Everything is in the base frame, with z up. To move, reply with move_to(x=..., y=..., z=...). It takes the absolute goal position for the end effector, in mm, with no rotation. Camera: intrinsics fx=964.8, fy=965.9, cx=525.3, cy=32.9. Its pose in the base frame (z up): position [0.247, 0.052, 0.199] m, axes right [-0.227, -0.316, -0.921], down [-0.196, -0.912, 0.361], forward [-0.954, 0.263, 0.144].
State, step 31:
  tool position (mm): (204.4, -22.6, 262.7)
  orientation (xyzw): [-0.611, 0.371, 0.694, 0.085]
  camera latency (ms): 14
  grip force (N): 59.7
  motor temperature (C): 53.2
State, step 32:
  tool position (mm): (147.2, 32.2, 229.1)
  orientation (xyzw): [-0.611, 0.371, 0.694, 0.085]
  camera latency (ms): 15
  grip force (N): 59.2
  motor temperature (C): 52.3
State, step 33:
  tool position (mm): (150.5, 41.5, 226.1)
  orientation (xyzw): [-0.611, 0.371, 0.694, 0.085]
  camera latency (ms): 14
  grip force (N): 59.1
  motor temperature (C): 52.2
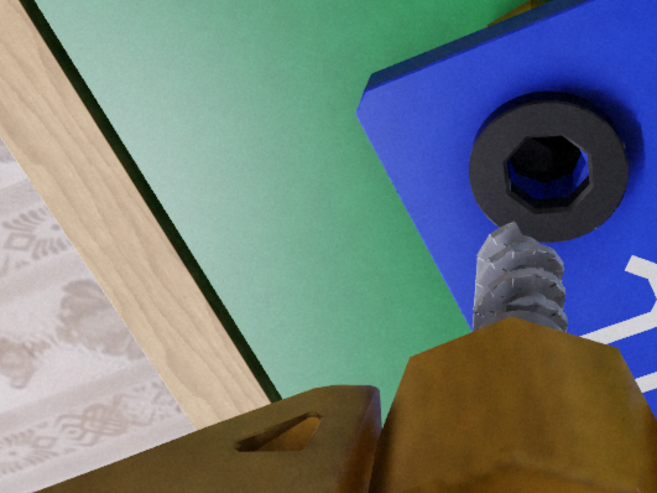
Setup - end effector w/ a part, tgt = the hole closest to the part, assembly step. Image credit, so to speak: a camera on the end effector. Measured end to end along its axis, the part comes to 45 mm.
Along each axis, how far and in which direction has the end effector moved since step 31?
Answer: (-53.9, 64.1, -36.6)
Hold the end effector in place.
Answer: move_to(x=150.5, y=41.5, z=226.1)
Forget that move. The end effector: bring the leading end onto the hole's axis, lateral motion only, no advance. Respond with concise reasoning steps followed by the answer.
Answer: Now at (150.5, 41.5, 226.1)
Move by (-3.4, -5.0, -1.6)
x: 150.5 - 3.4 = 147.1
y: 41.5 - 5.0 = 36.5
z: 226.1 - 1.6 = 224.5
Answer: move_to(x=147.1, y=36.5, z=224.5)
